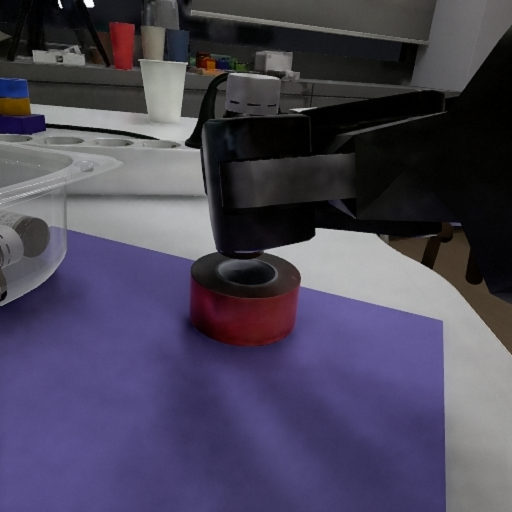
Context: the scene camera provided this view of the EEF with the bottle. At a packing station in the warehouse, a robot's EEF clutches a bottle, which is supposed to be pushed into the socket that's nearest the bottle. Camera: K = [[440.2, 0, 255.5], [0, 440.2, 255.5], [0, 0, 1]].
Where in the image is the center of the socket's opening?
(247, 271)

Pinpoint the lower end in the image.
(239, 249)

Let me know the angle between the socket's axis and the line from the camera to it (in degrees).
64.5°

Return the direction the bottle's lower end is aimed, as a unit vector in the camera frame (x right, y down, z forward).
[-0.09, 0.89, 0.44]

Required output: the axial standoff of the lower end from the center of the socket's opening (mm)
8.3 mm

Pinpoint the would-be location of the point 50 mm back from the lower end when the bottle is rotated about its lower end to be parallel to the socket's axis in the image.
(247, 142)

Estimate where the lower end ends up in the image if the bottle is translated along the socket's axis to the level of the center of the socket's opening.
(238, 265)

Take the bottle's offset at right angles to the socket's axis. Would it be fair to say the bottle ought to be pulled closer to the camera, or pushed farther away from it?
pulled

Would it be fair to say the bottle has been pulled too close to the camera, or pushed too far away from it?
pushed

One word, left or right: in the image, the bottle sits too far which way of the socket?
left
